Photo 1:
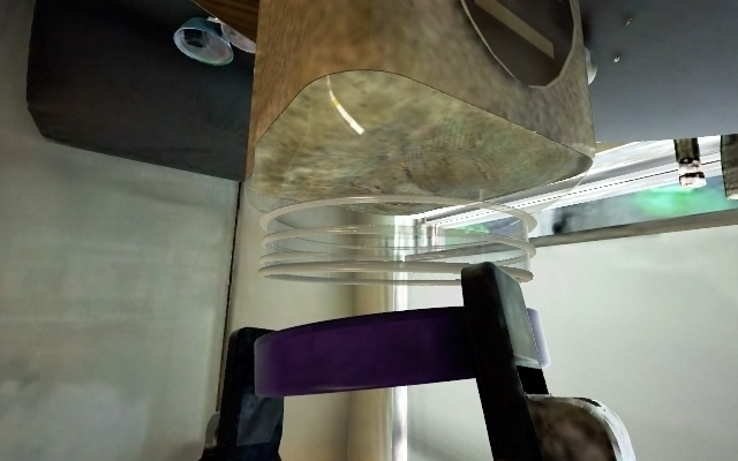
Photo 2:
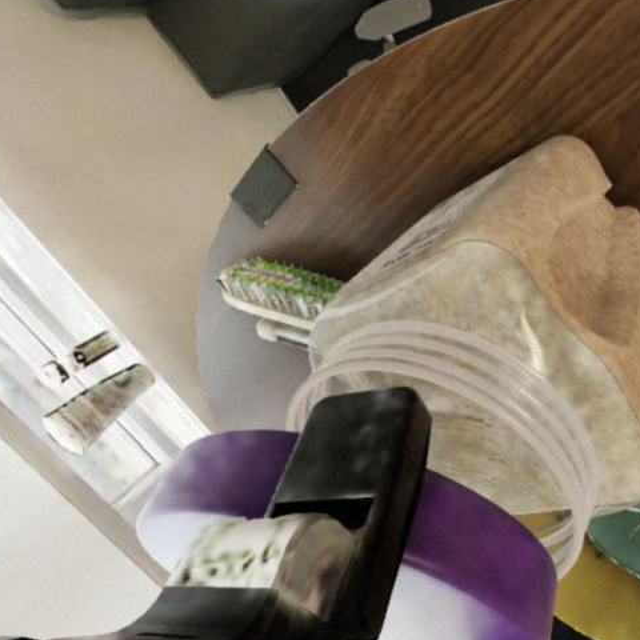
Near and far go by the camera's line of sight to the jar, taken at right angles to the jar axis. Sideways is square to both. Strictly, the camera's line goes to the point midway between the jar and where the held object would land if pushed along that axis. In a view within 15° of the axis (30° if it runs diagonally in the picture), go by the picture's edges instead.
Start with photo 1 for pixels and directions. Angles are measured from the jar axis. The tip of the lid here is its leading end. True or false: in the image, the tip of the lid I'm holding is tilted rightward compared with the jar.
False
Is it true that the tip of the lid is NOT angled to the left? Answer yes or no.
no
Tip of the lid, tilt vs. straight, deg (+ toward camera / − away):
-11°
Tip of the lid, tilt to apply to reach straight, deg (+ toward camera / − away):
11°
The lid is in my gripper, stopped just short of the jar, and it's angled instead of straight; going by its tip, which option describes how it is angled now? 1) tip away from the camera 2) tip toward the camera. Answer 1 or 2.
1
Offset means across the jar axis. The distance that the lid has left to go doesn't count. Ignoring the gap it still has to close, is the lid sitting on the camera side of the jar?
No
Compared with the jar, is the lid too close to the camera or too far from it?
Too far
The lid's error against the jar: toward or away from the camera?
Away
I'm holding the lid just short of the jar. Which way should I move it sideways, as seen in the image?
Left.
